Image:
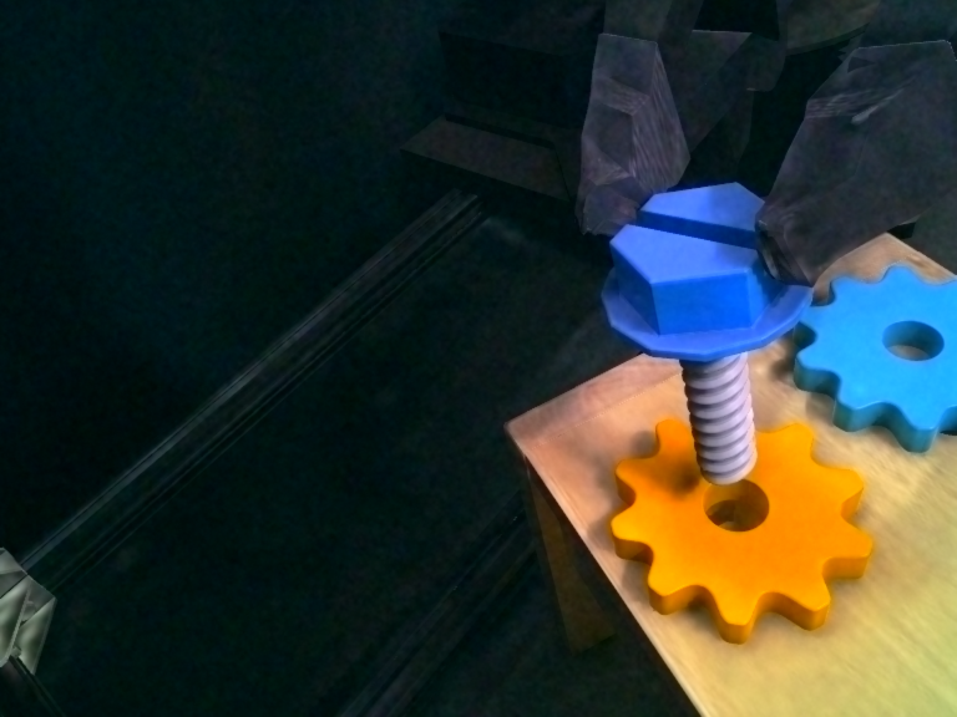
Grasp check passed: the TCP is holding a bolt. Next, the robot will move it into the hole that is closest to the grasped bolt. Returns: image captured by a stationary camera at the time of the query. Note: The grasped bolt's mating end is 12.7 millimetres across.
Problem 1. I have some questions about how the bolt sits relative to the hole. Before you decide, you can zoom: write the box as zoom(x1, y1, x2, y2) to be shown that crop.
zoom(620, 220, 940, 540)
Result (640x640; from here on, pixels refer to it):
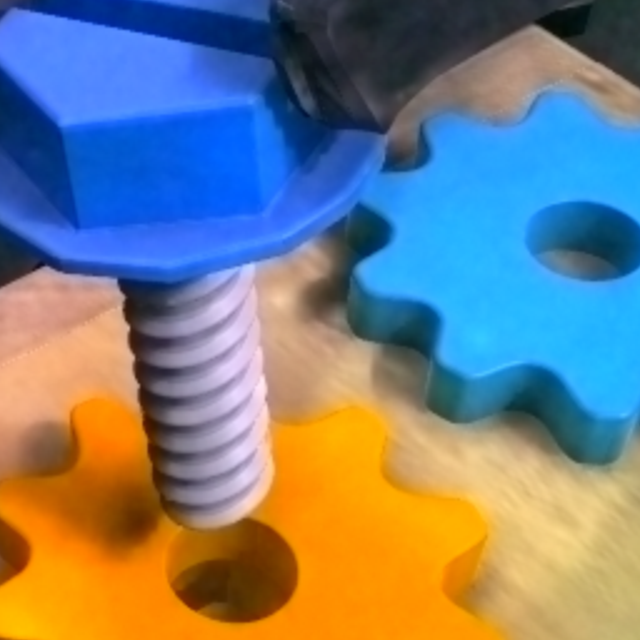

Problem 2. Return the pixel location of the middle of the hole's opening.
(230, 566)

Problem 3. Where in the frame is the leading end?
(211, 493)

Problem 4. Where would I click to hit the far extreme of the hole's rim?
(233, 514)

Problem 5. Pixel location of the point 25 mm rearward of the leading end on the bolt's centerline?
(188, 325)

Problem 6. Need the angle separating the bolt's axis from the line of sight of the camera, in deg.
38

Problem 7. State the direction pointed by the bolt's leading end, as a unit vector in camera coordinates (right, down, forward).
[0.29, 0.71, 0.64]

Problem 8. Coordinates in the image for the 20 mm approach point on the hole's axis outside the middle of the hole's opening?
(237, 456)

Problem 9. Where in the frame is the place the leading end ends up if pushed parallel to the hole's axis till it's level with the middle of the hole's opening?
(208, 559)

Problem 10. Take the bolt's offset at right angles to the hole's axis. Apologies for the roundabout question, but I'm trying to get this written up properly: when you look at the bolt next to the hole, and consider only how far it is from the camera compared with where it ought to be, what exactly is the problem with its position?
It's too far from the camera

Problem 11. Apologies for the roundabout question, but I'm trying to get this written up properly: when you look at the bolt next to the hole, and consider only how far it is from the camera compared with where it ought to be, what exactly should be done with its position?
Move it closer to the camera

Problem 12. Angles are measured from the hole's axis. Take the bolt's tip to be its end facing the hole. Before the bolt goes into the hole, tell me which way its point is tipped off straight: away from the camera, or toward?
Toward

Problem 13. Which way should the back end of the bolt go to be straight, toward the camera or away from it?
Toward the camera, by 3°.

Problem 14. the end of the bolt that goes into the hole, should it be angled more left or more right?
left

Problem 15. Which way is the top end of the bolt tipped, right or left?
It's tipped left.
